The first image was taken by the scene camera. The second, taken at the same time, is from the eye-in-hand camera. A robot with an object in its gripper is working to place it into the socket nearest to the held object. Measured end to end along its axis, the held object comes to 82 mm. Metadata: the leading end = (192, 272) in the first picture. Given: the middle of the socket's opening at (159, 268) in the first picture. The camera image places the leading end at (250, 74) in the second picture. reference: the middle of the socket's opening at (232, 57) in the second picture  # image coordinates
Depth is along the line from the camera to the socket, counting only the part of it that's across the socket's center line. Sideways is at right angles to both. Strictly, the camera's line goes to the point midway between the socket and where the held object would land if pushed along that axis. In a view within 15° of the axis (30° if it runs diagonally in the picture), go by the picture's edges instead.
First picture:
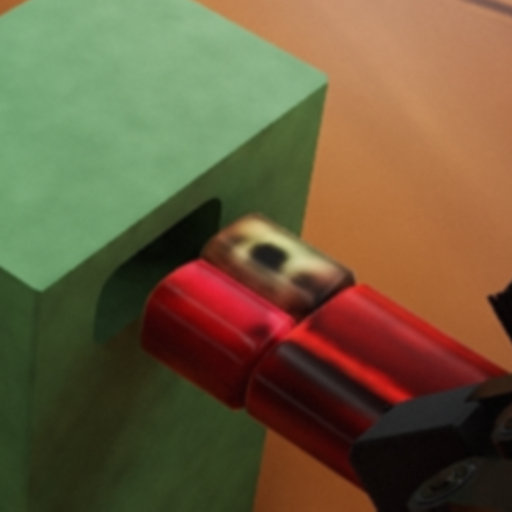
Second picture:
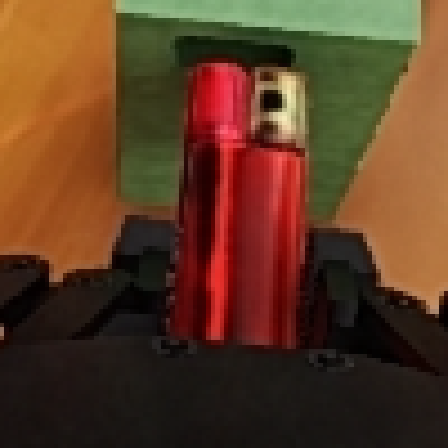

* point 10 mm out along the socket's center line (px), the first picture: (228, 311)
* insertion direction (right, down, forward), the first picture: [-0.82, -0.43, 0.38]
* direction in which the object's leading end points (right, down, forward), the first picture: [-0.81, -0.44, 0.39]
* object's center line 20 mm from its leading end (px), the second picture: (242, 176)
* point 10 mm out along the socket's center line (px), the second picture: (228, 107)
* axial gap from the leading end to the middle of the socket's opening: 2.2 mm
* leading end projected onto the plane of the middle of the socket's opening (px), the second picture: (250, 63)
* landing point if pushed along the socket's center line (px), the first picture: (178, 262)
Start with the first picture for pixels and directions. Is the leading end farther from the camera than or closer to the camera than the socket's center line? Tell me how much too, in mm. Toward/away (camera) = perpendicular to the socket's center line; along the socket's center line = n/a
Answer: 3.5 mm farther
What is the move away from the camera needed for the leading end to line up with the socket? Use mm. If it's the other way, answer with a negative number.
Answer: -3.5
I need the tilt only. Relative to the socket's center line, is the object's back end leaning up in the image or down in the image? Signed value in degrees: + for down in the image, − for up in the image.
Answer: 0
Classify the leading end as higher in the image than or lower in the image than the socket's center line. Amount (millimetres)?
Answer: 1.6 mm higher
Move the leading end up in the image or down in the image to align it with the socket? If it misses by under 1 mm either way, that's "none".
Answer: down
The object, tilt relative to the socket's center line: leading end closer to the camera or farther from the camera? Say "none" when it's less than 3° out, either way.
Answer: none
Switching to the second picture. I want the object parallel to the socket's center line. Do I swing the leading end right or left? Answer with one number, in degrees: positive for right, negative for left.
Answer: -1
